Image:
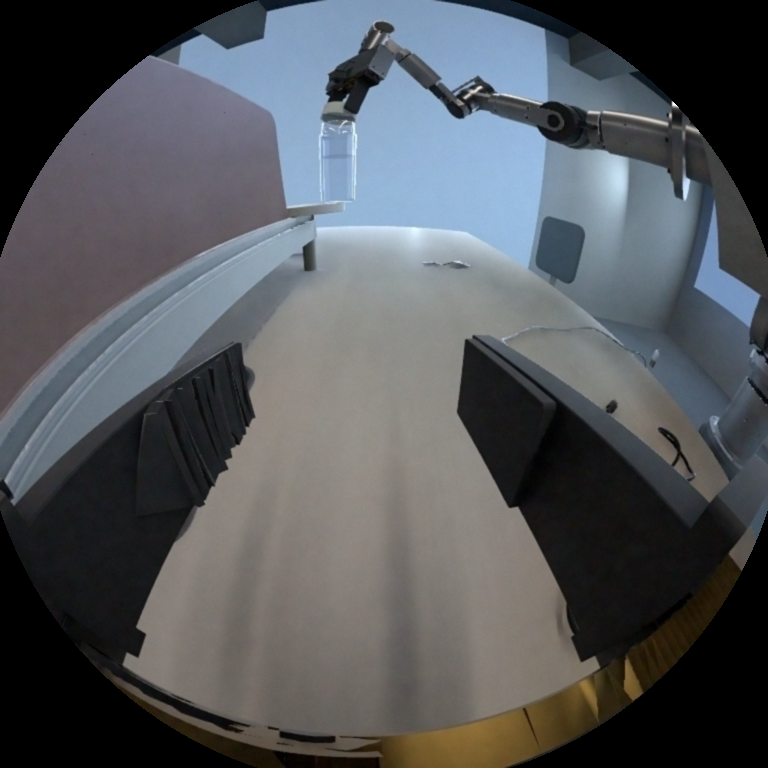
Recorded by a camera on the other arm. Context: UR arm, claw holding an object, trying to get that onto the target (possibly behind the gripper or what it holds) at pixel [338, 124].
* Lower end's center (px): [338, 119]
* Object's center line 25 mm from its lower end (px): [340, 109]
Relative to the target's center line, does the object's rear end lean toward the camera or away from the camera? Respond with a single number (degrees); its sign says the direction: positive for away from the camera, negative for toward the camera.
9
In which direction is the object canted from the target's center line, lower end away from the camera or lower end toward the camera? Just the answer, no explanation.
Toward
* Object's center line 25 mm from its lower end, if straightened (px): [338, 108]
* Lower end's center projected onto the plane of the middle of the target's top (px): [338, 124]
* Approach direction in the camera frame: [-0.02, 0.78, 0.63]
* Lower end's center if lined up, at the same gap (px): [338, 119]
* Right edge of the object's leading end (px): [356, 121]
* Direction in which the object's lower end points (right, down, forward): [-0.17, 0.87, 0.46]
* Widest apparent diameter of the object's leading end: 36 px
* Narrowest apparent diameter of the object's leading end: 13 px
